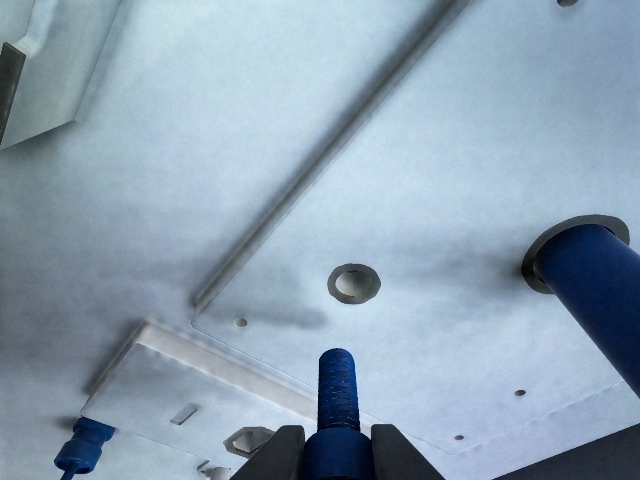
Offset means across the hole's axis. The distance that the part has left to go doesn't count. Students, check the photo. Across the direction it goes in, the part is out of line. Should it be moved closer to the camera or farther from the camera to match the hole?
Closer
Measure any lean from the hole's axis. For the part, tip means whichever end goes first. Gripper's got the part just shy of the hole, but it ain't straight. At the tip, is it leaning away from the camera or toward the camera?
Away
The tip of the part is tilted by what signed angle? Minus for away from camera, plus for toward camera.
-8°
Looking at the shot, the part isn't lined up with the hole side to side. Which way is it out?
Left
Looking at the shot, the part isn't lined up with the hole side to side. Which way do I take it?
Right
